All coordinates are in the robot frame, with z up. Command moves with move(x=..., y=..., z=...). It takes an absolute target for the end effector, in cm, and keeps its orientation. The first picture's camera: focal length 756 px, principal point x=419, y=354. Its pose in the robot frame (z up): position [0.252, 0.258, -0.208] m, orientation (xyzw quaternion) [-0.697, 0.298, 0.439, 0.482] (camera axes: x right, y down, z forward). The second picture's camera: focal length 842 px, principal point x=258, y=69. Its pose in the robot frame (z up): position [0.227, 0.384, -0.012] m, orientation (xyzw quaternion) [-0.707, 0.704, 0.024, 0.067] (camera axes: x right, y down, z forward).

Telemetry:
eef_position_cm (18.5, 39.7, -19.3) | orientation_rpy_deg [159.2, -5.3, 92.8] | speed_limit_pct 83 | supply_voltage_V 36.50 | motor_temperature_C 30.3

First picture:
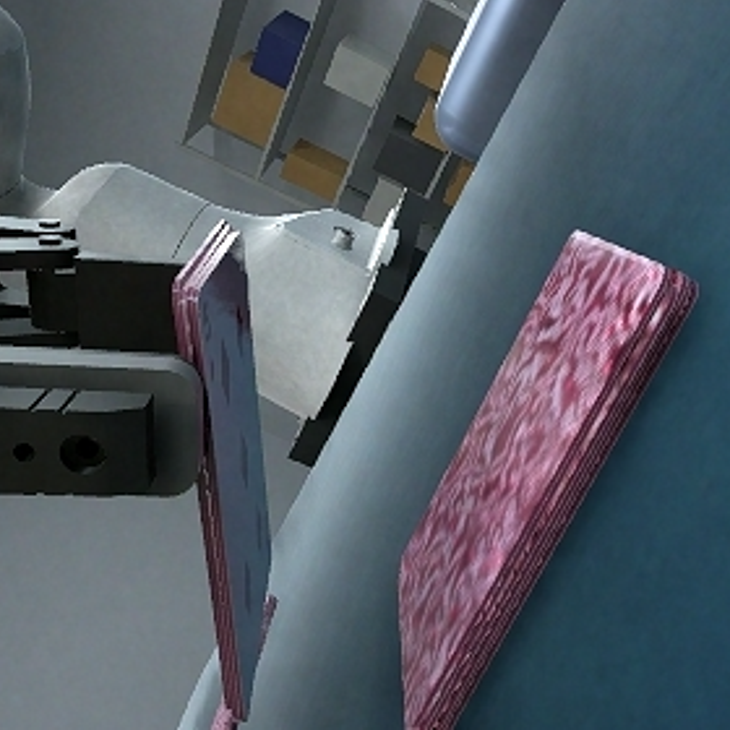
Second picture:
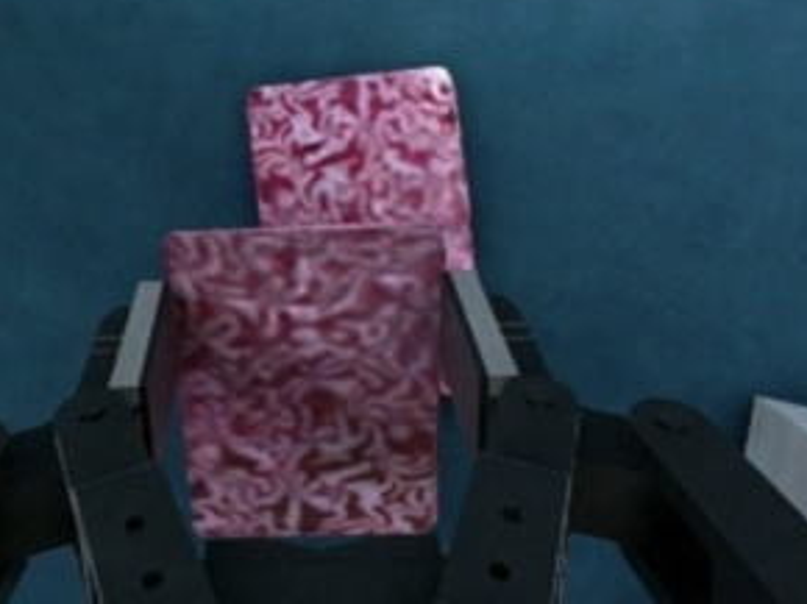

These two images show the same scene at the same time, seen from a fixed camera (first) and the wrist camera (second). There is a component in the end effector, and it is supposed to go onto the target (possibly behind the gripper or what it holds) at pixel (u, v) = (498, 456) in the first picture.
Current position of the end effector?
(18.5, 39.7, -19.3)
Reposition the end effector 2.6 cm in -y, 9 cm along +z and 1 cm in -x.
move(x=17.5, y=37.1, z=-10.3)
